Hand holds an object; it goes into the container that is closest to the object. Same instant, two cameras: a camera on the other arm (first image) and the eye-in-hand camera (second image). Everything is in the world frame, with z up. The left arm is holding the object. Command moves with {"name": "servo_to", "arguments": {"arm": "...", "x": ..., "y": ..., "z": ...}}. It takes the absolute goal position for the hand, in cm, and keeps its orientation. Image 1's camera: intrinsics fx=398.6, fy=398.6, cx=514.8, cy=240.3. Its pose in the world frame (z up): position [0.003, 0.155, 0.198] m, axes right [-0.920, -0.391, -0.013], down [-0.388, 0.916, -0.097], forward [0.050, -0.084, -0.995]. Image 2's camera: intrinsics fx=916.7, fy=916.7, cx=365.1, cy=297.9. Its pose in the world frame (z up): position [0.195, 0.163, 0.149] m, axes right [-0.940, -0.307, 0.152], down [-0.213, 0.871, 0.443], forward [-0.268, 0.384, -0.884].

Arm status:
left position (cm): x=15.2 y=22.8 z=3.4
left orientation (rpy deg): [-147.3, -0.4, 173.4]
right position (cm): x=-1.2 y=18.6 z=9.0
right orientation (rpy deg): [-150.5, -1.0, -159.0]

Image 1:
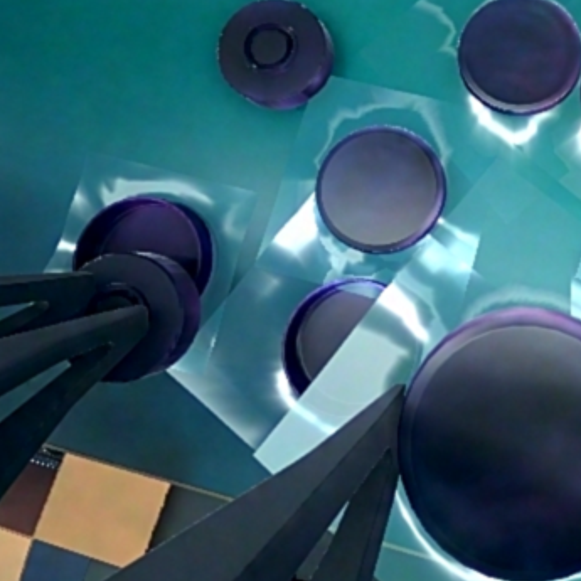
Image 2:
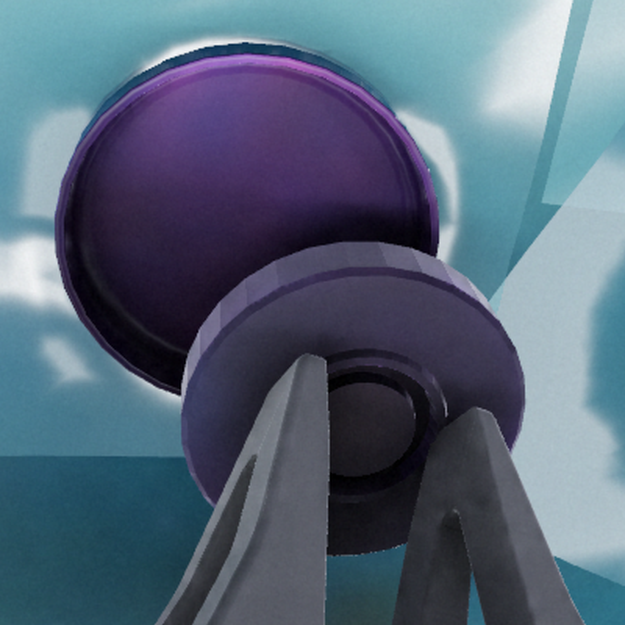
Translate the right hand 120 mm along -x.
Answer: {"name": "servo_to", "arguments": {"arm": "right", "x": -13.2, "y": 18.6, "z": 9.0}}

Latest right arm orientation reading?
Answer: [-150.5, -1.0, -159.0]
